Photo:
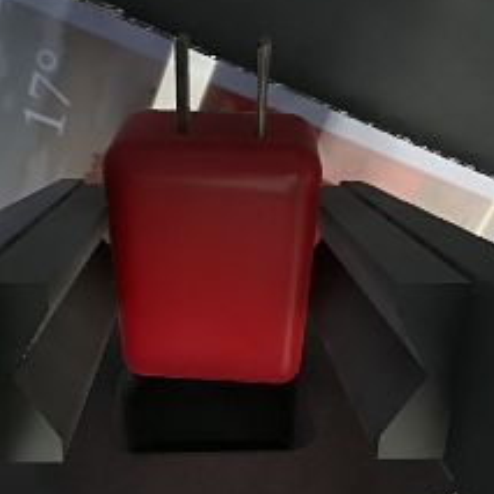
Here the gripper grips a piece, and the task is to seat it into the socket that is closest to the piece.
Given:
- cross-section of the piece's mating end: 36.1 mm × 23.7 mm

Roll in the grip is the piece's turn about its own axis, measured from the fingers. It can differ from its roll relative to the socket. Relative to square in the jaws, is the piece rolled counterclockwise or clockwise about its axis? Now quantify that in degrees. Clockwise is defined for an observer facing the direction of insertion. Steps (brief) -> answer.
Across its leading end, its midline runs from (136, 344) to (291, 353)
Square in the fingers, that would run from (135, 350) to (290, 347)
So it's rolled about 6° clockwise
So: 6° clockwise
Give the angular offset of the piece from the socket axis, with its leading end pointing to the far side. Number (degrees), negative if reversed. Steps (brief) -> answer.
If it were straight, the piece would be seen about 54° from end-on
It's seen about 47° from end-on
Its rear end leans 54 - 47 = 7° to the near side, so its leading end points to the far side
So: 7
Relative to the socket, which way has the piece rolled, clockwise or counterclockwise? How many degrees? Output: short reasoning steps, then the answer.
Across its leading end, its midline runs from (136, 344) to (291, 353)
Matched to the socket, that would run from (135, 350) to (290, 347)
So it's rolled about 6° clockwise
So: 6° clockwise
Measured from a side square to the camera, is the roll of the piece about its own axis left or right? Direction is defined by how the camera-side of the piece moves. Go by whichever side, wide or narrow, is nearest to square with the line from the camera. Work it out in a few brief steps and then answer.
Across its leading end, its midline runs from (136, 344) to (291, 353)
Square to the camera, that would run from (135, 349) to (290, 348)
So it's rolled about 5° left
So: Left
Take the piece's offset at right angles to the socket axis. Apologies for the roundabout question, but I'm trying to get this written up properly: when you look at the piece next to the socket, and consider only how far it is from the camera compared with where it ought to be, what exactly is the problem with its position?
It's too far from the camera
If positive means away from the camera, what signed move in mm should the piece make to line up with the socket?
-12.3 mm
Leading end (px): (213, 348)
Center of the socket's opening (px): (211, 401)
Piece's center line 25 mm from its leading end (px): (212, 251)
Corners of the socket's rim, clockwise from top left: (121, 361), (297, 359), (320, 449), (102, 454)
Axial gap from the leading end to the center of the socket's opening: 3.8 mm
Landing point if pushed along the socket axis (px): (213, 363)
